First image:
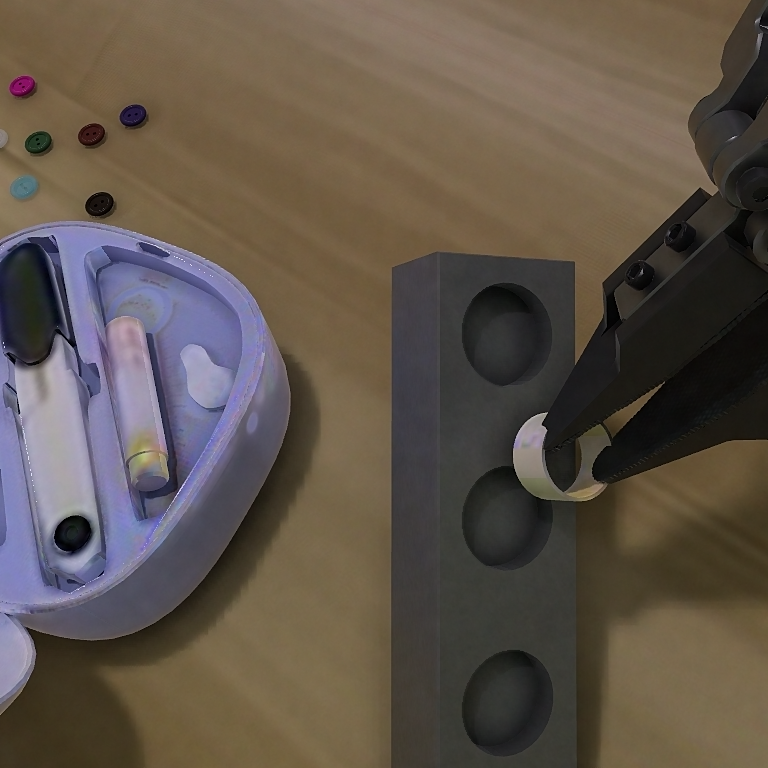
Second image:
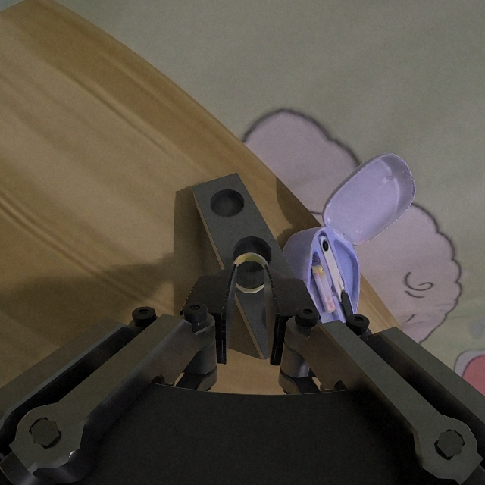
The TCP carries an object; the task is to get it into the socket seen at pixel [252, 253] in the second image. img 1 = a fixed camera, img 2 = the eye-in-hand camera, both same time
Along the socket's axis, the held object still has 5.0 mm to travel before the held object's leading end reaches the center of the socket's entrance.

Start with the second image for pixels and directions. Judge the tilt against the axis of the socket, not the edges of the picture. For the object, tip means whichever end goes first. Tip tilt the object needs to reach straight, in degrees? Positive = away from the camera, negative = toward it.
-4.6°

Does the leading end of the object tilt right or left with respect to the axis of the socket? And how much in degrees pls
0.6° right

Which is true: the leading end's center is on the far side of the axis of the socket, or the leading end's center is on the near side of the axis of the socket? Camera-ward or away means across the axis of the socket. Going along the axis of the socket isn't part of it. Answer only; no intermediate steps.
near side

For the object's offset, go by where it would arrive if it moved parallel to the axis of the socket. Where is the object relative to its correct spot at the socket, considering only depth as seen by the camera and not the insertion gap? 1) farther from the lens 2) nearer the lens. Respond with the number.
2

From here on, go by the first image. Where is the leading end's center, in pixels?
(549, 456)

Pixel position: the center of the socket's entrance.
(508, 518)

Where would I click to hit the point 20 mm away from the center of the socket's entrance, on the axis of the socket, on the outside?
(557, 529)

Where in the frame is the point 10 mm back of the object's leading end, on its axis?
(576, 455)

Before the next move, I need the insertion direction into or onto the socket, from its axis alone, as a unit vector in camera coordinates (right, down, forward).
[-0.38, 0.02, 0.92]

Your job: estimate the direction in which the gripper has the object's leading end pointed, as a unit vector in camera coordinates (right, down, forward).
[-0.43, 0.08, 0.90]

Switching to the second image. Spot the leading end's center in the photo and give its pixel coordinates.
(250, 275)

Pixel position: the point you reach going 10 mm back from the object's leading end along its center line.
(250, 270)

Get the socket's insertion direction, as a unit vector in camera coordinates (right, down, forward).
[-0.01, 0.46, 0.89]

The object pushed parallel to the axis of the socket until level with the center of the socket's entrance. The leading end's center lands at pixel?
(249, 278)

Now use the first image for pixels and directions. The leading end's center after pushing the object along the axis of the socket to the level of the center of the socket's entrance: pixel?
(537, 454)
